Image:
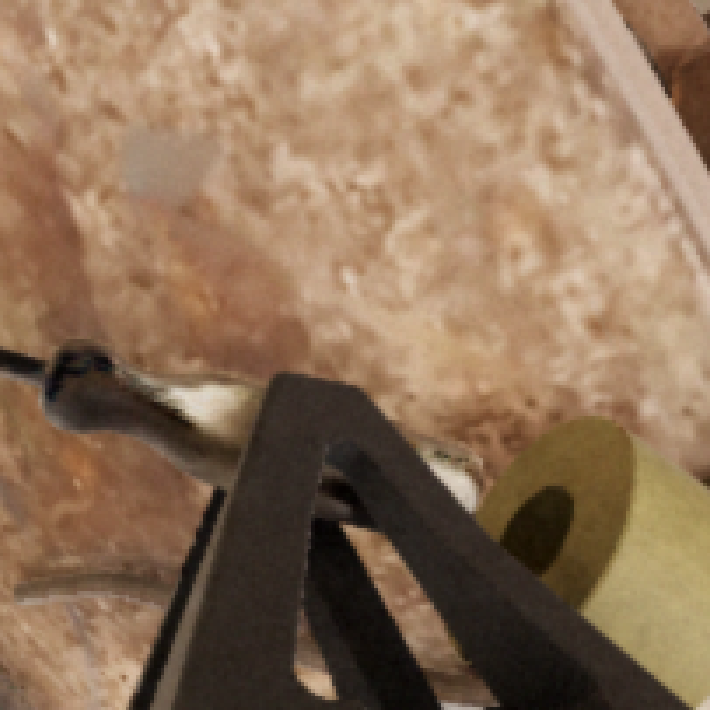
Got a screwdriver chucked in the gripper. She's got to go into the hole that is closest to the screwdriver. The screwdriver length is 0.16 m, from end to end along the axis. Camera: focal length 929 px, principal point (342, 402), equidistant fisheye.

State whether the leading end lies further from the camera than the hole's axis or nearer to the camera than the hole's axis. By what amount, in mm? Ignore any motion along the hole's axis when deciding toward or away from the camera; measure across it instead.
4.3 mm further

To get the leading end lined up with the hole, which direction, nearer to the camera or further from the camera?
Nearer

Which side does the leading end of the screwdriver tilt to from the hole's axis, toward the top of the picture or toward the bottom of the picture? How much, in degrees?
14° up

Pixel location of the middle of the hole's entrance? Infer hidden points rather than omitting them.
(531, 537)

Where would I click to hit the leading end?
(468, 499)

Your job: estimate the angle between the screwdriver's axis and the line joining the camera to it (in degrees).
67

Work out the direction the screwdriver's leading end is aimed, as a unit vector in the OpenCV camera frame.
[0.93, 0.28, 0.25]

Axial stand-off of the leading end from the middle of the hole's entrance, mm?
11.4 mm

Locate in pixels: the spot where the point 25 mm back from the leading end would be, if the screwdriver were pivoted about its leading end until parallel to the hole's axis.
(342, 423)

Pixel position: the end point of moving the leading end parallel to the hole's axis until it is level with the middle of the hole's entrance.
(520, 531)
